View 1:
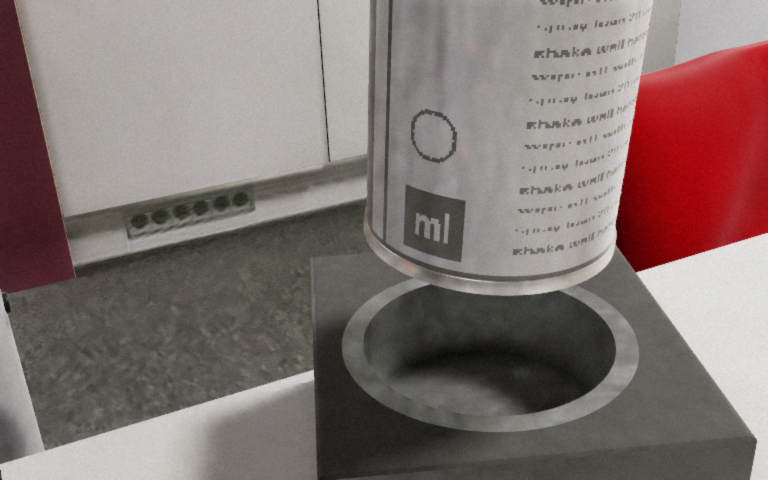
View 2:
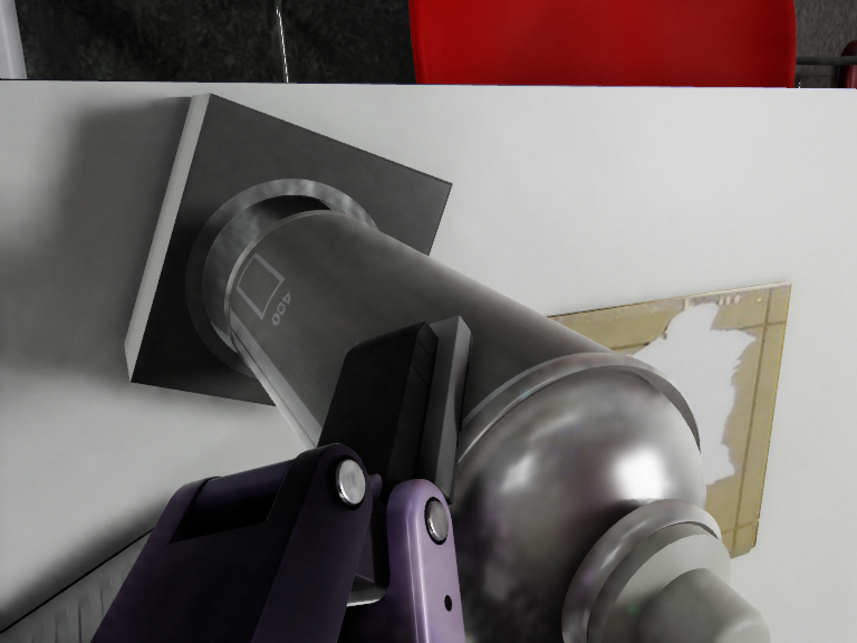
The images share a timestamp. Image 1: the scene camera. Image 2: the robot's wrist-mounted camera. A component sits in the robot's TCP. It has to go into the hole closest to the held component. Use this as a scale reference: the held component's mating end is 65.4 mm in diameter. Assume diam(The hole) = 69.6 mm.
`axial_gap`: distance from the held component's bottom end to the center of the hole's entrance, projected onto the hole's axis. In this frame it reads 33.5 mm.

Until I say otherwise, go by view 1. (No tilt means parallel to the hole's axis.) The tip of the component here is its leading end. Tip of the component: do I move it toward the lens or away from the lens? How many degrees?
Toward the lens, 2°
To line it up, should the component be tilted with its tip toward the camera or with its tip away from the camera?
Tilt it 2° with its tip toward the camera.
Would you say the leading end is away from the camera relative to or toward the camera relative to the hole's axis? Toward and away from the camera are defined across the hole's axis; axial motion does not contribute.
Away
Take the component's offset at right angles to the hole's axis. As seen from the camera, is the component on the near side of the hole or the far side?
far
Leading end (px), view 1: (487, 229)
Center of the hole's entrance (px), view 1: (487, 338)
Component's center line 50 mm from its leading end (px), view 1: (504, 42)
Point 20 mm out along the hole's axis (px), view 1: (488, 275)
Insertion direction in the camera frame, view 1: [0.04, 0.89, 0.45]
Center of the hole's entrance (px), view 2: (294, 284)
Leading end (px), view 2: (318, 302)
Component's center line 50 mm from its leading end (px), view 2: (374, 351)
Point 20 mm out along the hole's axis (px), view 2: (307, 295)
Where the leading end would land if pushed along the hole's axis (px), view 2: (294, 282)
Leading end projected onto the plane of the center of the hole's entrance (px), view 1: (486, 336)
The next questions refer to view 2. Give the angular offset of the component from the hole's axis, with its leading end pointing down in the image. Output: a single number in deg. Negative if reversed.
-4
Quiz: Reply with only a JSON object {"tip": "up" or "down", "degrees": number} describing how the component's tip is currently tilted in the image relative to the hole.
{"tip": "up", "degrees": 4}
